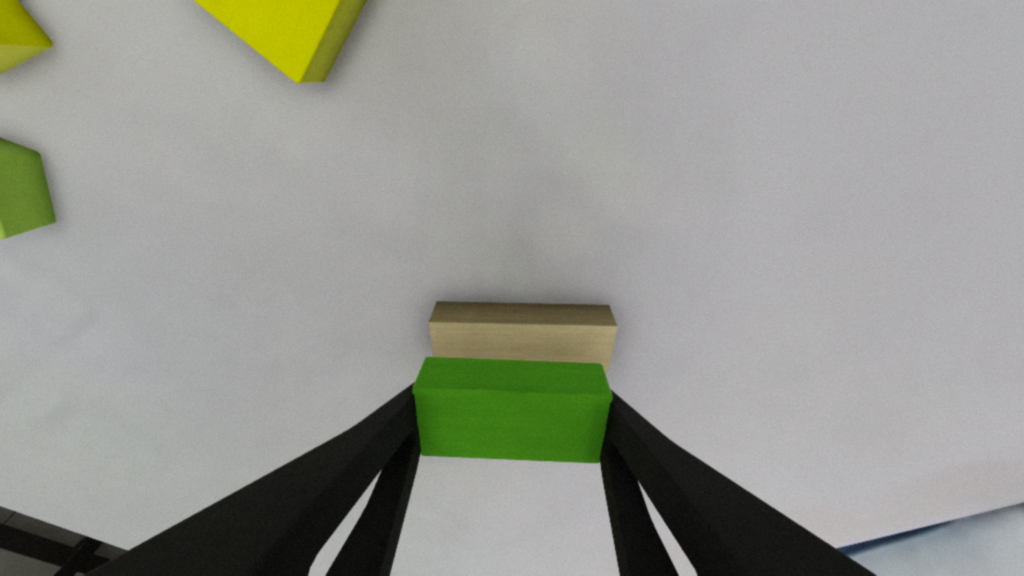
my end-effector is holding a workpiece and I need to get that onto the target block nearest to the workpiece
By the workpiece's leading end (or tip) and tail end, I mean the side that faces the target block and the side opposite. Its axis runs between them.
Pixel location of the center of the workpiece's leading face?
x=512, y=393

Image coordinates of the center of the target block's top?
x=522, y=348

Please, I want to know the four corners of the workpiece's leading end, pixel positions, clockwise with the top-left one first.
x=424, y=355, x=603, y=362, x=592, y=427, x=431, y=420

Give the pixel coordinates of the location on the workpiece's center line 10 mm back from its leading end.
x=511, y=415

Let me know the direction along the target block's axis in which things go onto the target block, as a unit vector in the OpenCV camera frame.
[0.02, -0.52, 0.85]

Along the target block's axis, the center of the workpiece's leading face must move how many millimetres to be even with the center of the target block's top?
25.8 mm

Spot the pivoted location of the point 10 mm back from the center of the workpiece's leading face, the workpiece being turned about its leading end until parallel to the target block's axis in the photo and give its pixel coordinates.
x=511, y=418

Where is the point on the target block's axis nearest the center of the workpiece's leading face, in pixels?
x=522, y=399

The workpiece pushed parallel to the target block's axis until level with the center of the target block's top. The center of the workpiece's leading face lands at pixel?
x=513, y=342

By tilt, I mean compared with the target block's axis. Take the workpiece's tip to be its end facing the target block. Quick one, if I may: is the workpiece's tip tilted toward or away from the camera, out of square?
Away

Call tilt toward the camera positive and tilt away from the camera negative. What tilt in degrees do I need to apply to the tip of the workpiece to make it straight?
+6°

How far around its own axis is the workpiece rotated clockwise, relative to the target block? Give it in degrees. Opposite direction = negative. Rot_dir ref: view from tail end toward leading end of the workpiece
0

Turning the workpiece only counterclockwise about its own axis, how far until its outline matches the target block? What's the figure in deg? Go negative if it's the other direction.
0

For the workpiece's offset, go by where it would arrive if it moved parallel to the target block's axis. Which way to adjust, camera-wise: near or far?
Far.

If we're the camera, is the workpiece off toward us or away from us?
toward us

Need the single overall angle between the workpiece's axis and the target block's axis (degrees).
6°
